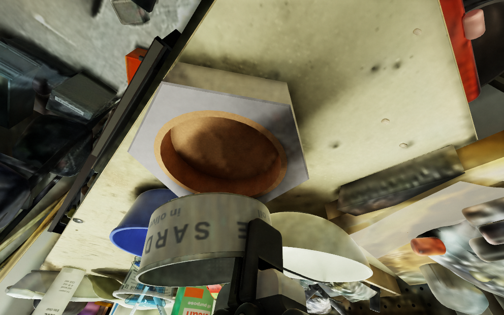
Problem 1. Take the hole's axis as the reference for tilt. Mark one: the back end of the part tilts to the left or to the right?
right
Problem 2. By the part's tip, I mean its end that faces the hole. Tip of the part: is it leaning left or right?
Left.
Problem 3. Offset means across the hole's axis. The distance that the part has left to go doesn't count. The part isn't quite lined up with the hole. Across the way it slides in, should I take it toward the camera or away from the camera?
toward
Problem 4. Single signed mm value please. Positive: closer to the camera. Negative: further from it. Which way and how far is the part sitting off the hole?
-29.6
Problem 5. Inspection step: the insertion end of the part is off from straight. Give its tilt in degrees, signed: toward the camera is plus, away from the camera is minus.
2°
